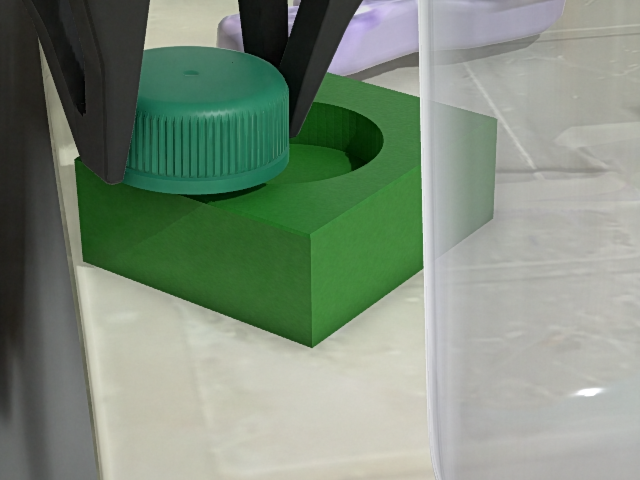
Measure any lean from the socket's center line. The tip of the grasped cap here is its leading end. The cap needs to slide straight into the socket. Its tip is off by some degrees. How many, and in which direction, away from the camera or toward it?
2.3 degrees, toward the camera.
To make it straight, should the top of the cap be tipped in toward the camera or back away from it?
It should be tipped 2.3 degrees in toward the camera.
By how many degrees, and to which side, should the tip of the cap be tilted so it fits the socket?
2.9° to the right
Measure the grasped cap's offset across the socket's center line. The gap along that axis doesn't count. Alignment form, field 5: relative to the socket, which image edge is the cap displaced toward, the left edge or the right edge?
Left edge
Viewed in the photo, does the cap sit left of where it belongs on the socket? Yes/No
Yes
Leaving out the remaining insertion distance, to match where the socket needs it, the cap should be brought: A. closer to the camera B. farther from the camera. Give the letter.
B
